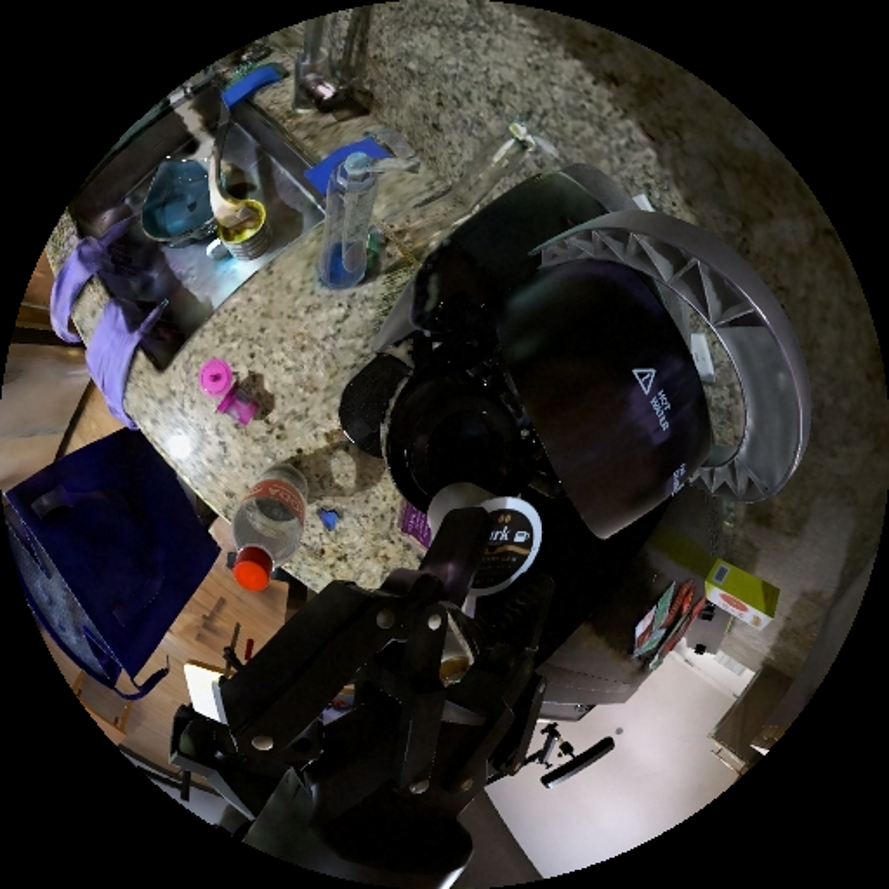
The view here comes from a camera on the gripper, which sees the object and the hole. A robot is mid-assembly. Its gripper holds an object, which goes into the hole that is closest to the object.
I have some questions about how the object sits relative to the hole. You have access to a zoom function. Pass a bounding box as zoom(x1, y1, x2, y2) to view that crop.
zoom(270, 370, 560, 660)
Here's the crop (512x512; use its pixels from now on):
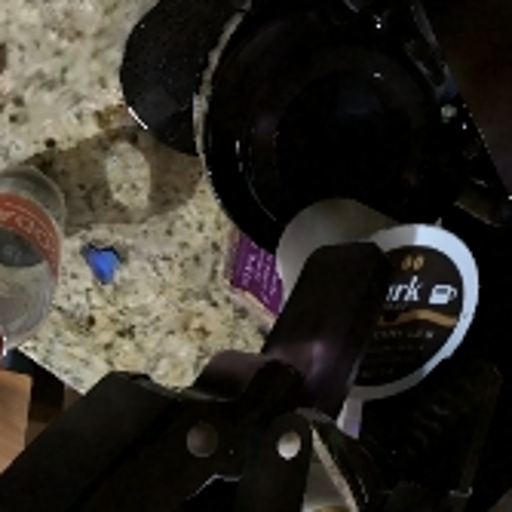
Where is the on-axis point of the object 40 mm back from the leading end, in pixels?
[390, 313]
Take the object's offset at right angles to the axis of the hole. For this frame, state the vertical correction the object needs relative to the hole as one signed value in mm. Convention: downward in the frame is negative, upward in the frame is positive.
+33.0 mm
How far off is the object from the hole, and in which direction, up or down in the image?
33.0 mm down
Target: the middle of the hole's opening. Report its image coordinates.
[347, 145]
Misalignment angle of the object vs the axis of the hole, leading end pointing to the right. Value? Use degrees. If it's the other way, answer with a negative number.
0
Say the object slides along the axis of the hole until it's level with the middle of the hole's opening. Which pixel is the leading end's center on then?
[326, 246]
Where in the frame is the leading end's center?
[330, 251]
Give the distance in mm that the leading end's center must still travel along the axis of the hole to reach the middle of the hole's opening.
3.7 mm
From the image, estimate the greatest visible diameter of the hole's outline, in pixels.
150 px
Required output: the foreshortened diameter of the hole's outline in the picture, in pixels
131 px
